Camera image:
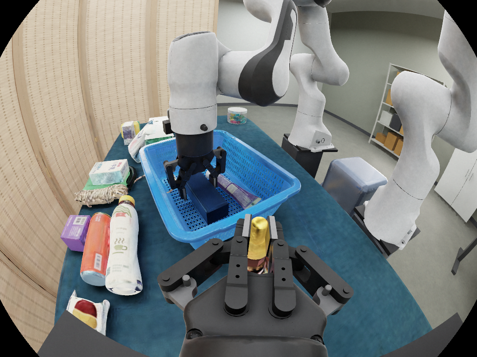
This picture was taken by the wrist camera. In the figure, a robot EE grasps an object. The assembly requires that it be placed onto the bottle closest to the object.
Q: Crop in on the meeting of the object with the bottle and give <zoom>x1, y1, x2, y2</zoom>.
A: <zoom>200, 210, 300, 310</zoom>
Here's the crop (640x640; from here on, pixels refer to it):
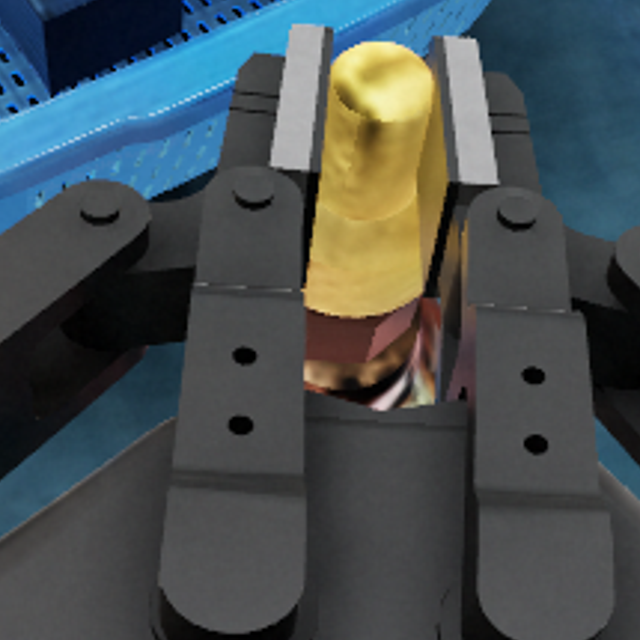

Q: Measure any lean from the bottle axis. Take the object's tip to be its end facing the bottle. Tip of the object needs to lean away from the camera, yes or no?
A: No

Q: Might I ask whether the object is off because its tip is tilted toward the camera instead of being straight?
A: No

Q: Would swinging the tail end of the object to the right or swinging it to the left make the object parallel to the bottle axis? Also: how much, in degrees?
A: 0°

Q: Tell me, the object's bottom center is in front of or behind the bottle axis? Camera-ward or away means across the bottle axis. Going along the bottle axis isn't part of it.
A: Behind

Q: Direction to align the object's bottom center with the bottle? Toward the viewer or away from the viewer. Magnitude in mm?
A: Toward, 4 mm
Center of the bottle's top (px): (344, 258)
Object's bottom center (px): (349, 232)
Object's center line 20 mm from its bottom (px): (362, 172)
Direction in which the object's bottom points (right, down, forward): [-0.04, 0.78, 0.62]
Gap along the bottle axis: 2 mm
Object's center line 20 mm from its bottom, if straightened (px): (364, 167)
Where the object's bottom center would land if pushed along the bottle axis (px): (347, 239)
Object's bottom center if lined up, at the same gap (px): (345, 251)
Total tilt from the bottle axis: 3°
